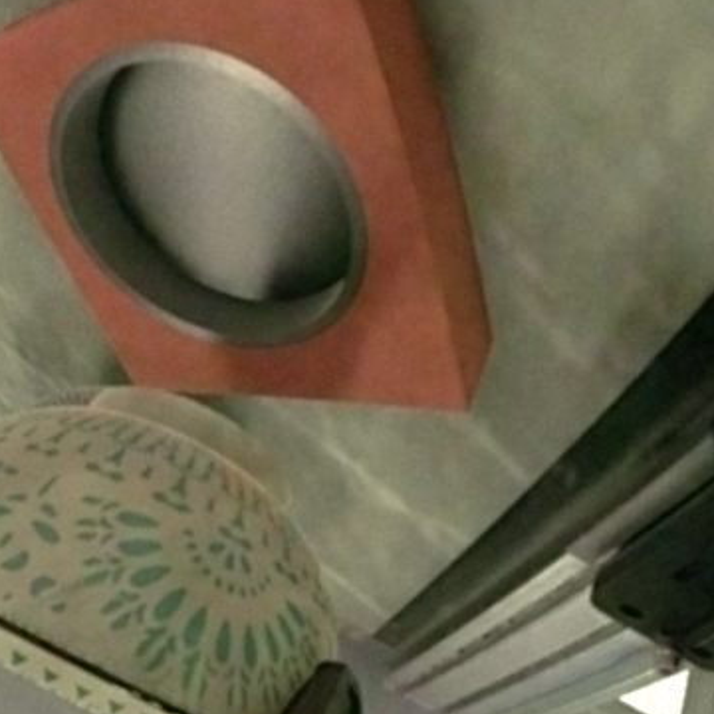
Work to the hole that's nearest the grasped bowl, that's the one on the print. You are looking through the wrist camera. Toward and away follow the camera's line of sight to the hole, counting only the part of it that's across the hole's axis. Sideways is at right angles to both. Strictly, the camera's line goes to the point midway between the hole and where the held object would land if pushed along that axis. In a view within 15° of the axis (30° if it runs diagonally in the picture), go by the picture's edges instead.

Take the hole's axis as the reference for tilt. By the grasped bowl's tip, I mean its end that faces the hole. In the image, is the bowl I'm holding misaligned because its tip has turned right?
No

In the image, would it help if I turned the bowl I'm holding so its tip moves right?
Yes

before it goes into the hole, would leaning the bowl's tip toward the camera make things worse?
yes

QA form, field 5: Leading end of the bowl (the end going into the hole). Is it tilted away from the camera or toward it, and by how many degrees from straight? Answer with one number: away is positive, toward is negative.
-4°

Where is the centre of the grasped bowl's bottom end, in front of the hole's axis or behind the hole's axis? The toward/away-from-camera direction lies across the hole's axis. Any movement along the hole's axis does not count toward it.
behind

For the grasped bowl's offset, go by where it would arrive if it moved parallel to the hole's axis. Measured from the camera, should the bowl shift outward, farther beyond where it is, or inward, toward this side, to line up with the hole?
Inward
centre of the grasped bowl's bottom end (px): (189, 455)
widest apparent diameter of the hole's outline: 326 px
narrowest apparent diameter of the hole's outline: 234 px
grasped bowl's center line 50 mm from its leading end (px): (94, 640)
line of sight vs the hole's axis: 45°
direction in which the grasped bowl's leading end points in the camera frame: [0.39, -0.82, 0.41]
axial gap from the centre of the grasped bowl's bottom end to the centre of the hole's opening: 41 mm
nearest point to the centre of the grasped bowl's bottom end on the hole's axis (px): (98, 315)
